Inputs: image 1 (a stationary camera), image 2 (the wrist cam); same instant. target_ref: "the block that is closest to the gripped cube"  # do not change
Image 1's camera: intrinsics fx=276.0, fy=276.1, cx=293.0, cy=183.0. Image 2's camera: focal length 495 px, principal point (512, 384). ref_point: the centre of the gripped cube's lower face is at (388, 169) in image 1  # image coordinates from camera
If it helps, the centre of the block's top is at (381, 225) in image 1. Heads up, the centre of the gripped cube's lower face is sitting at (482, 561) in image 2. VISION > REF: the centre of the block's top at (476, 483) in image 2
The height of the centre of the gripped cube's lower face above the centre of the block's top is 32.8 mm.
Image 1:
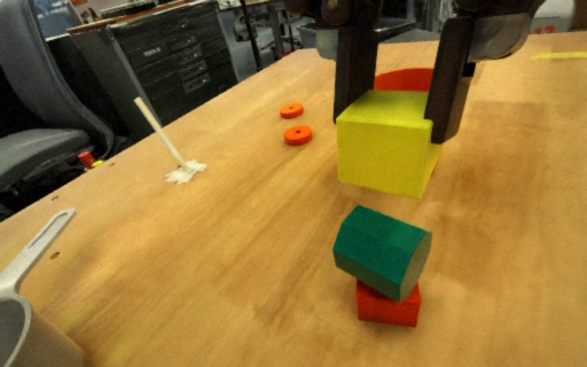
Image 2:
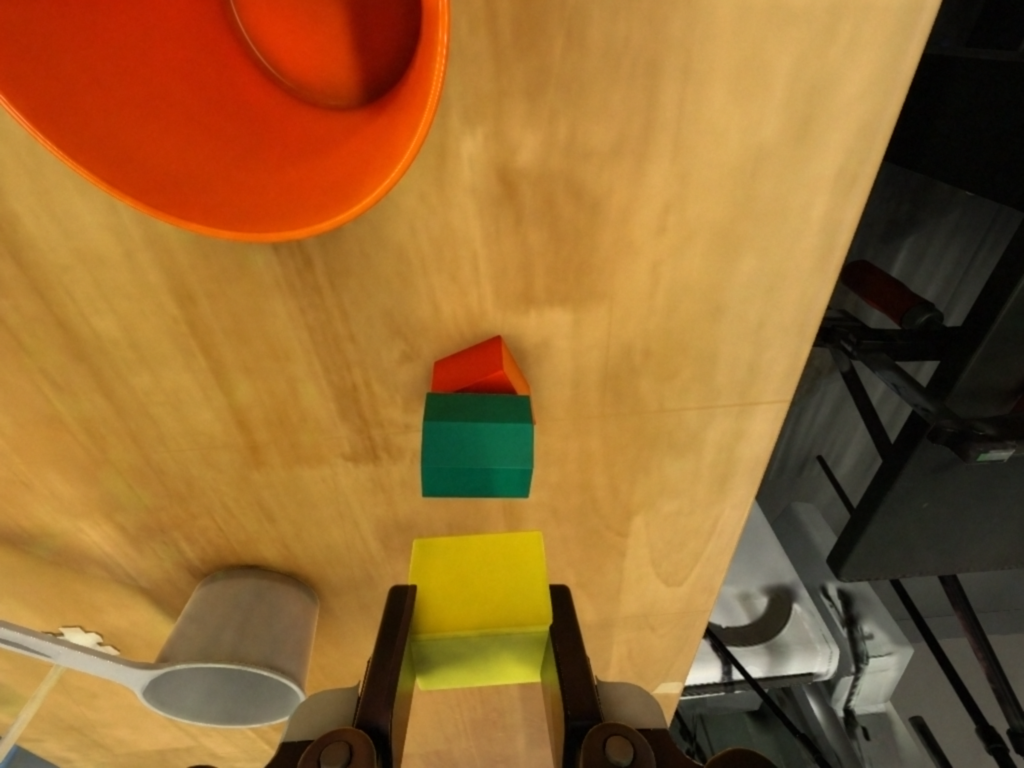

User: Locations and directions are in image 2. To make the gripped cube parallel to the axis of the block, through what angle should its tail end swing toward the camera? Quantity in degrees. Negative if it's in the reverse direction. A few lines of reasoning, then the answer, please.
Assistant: If it were straight, the gripped cube would be seen about 57° from end-on
It's seen about 57° from end-on
Its tail end leans 57 - 57 = 0°
Final answer: 0
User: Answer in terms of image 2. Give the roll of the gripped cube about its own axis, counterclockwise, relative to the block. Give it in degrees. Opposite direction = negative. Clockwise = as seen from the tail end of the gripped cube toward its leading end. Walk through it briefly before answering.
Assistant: Across its leading end, its midline runs from (422, 565) to (541, 556)
Matched to the block, that would run from (421, 560) to (540, 561)
So it's rolled about 8° counterclockwise
Final answer: +8
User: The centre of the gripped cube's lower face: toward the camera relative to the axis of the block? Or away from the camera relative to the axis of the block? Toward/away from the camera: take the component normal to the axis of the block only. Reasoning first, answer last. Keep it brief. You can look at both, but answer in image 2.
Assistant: Image 2: leading end at (482, 561), block at (476, 483)
Image 1: leading end at (388, 169), block at (381, 225)
Let g be the gap along the axis, d the offset away from image 2's camera, and s the offset to the right in image 2
s ≈ 1.6 mm
In image 2 it looks 21.8 mm out along the axis: 0.75 g + 0.66 d = 21.8
In image 1 it looks 24.4 mm out along the axis: 0.67 g - 0.67 d - 0.33 s = 24.4
Solving: g = 32.9 mm, d = -4.3 mm
Final answer: toward
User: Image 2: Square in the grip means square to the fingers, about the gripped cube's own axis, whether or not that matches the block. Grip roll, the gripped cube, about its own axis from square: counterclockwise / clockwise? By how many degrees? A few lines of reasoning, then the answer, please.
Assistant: Across its leading end, its midline runs from (422, 565) to (541, 556)
Square in the fingers, that would run from (421, 561) to (541, 560)
So it's rolled about 6° counterclockwise
Final answer: counterclockwise, 6°
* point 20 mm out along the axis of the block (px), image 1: (381, 196)
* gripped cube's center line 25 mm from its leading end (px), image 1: (388, 117)
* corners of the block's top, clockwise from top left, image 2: (419, 465), (534, 467), (528, 500), (420, 498)
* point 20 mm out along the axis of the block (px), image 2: (476, 532)
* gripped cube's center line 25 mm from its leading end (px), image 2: (482, 652)
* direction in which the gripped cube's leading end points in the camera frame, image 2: [-0.05, -0.61, 0.79]
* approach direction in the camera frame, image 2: [-0.06, -0.61, 0.79]
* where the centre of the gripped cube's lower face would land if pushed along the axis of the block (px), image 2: (481, 474)
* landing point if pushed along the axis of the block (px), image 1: (388, 221)
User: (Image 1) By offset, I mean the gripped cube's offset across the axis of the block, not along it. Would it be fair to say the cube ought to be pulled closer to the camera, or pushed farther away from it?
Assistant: pulled
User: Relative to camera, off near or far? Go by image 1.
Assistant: Far
